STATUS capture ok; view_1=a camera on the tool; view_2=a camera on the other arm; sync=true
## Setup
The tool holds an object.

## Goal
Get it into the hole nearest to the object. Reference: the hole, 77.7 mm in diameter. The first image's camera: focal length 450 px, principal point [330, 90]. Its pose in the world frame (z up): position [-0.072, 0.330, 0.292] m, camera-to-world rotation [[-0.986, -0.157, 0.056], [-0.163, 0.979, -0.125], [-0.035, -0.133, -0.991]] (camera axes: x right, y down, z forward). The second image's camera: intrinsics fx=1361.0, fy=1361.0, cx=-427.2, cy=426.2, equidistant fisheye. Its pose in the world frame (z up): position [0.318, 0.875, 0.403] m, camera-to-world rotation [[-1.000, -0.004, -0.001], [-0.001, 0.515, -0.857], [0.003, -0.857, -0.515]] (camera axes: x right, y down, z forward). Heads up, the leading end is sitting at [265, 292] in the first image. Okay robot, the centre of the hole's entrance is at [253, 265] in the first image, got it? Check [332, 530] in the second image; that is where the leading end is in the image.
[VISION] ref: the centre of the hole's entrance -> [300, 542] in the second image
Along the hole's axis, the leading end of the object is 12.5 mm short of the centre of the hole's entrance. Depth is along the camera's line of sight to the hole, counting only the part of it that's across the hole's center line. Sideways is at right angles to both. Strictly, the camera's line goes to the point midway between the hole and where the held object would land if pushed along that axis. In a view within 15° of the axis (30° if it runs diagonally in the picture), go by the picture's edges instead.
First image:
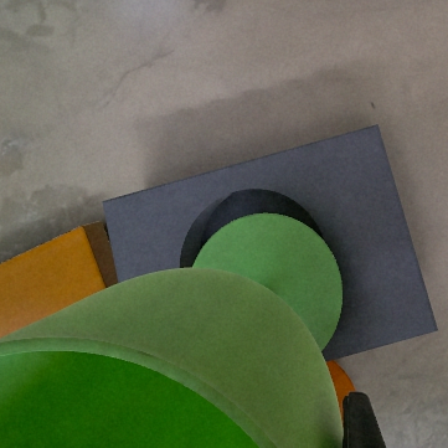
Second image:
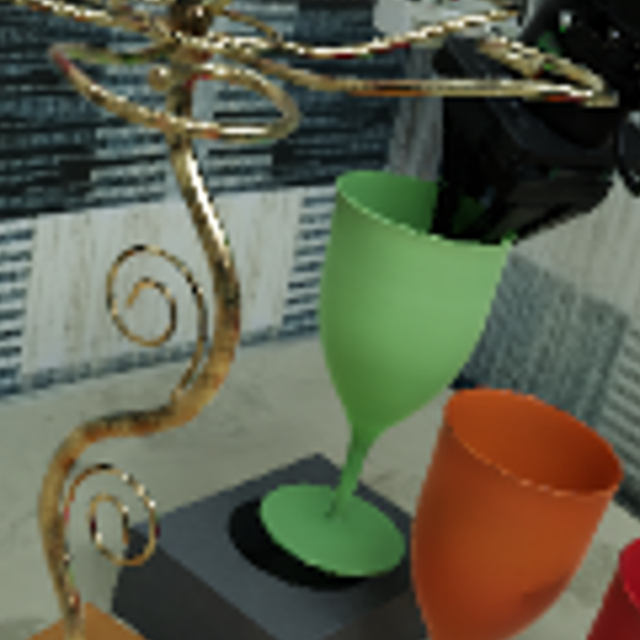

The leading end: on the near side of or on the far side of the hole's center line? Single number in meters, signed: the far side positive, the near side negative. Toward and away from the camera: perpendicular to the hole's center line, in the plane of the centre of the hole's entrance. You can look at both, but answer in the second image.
-0.0006
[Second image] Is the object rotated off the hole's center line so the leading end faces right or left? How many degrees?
0°
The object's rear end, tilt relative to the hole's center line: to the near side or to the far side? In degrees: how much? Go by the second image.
far side, 1°
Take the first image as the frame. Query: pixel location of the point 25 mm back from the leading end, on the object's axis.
[255, 309]
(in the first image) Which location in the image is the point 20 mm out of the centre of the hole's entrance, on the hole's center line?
[244, 275]
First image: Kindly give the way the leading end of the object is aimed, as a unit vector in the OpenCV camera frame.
[0.03, 0.15, 0.99]
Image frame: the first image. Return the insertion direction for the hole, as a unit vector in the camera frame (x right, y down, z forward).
[0.03, 0.13, 0.99]
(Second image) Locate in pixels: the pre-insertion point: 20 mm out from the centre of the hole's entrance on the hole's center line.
[312, 508]
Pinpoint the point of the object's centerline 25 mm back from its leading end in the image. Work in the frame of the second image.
[346, 486]
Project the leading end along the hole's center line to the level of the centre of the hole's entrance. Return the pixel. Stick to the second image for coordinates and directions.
[324, 551]
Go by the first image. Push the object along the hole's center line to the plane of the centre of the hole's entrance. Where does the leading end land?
[269, 285]
